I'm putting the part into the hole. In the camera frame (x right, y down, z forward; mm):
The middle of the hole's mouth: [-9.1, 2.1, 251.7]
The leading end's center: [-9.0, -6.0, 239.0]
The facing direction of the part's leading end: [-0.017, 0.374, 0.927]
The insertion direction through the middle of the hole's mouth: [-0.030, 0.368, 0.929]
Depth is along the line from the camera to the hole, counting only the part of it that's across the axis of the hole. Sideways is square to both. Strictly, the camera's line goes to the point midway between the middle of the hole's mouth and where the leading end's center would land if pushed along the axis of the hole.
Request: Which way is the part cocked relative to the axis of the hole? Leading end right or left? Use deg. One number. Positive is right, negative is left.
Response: 1
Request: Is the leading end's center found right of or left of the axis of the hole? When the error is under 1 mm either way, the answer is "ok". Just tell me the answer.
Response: ok
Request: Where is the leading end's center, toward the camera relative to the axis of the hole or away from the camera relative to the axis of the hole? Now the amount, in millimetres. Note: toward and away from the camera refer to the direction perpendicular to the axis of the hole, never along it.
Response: away, 2.9 mm
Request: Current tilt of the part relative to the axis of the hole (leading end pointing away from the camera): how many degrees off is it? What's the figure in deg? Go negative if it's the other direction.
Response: 0
